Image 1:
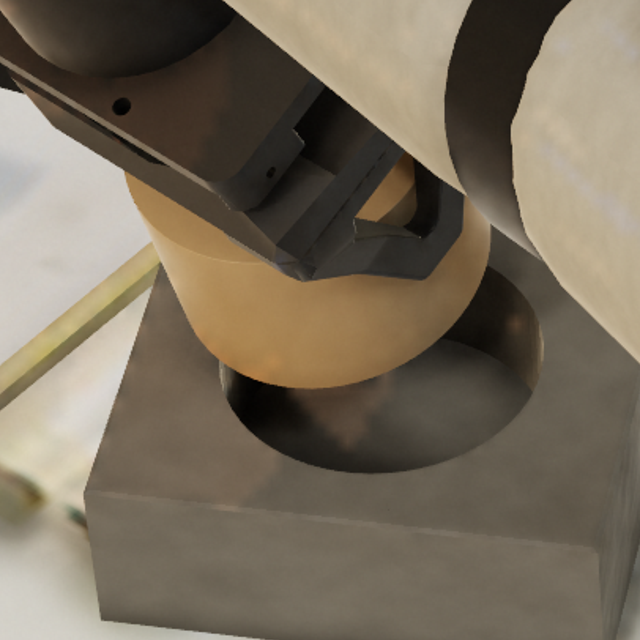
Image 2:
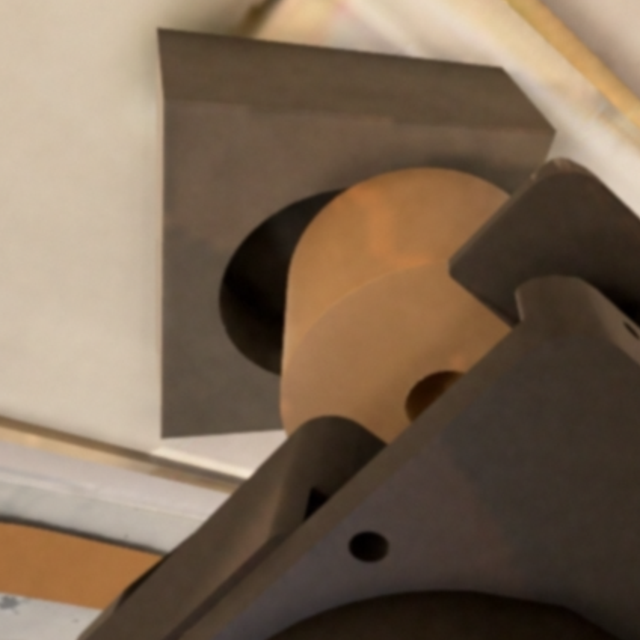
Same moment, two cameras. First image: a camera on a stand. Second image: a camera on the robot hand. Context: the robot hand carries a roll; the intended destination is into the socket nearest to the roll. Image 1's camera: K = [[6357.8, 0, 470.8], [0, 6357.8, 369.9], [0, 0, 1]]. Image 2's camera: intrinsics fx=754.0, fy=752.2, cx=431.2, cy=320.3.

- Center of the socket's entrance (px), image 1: (381, 355)
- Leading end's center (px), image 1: (335, 257)
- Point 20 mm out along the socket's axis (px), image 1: (375, 289)
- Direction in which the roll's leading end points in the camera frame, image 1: [0.22, 0.55, 0.81]
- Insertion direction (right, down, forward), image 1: [0.05, 0.70, 0.71]
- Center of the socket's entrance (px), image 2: (347, 294)
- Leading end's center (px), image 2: (419, 289)
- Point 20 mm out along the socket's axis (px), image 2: (363, 343)
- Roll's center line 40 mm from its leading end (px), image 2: (440, 381)
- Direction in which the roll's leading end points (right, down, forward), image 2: [-0.13, -0.54, 0.83]
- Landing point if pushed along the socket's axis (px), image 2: (406, 259)
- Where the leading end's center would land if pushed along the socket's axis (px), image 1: (339, 300)

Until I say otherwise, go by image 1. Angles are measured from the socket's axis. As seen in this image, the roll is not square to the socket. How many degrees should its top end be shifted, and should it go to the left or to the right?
11 degrees, to the right

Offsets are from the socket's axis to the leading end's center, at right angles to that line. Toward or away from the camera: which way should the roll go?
Toward the camera

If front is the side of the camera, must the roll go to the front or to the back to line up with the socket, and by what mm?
To the front, 17.7 mm.

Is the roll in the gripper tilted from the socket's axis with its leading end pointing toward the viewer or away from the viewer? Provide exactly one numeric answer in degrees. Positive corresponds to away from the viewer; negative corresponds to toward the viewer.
9

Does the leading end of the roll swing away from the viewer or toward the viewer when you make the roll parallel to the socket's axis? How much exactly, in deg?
Toward, 9°

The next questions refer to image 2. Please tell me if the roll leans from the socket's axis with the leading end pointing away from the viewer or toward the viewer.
Away

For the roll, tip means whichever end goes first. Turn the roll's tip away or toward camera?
toward

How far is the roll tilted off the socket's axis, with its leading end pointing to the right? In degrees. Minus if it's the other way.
7
